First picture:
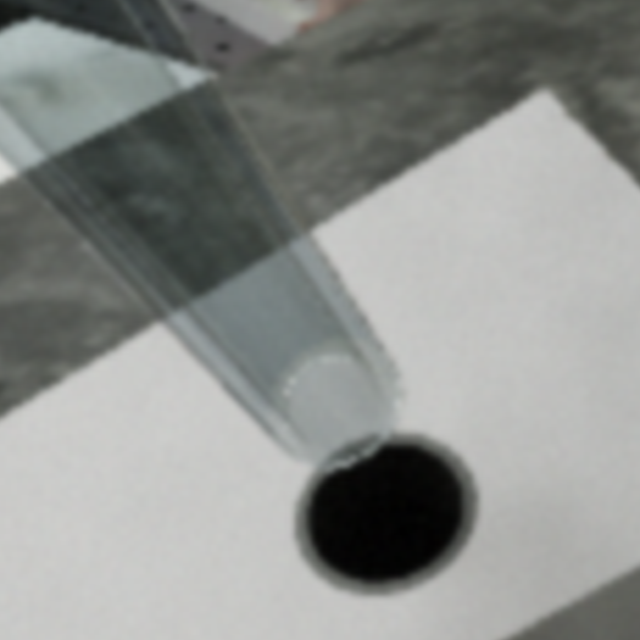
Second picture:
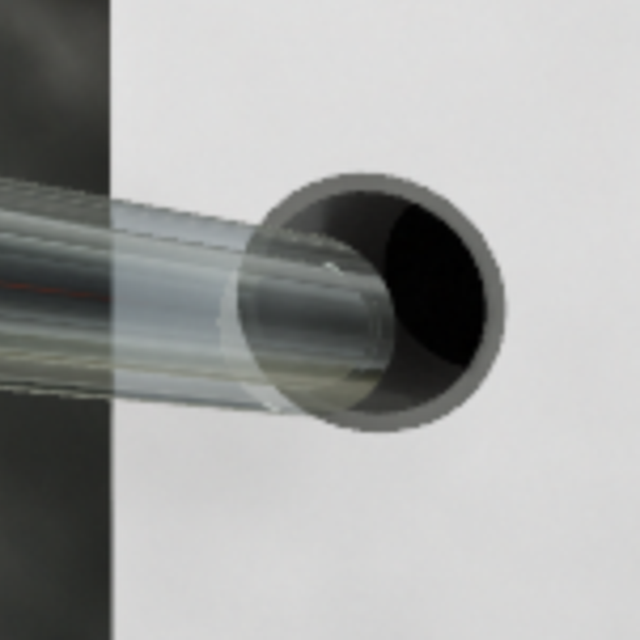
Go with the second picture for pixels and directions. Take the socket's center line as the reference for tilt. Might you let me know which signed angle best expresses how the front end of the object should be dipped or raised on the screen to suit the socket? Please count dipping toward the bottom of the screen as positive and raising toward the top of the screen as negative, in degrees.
-6.0°
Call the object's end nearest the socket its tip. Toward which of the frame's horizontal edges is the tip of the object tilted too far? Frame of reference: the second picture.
Toward the bottom edge
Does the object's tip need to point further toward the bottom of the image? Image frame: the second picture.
No
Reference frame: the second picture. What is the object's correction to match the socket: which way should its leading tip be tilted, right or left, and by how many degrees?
Left, 10.1 degrees
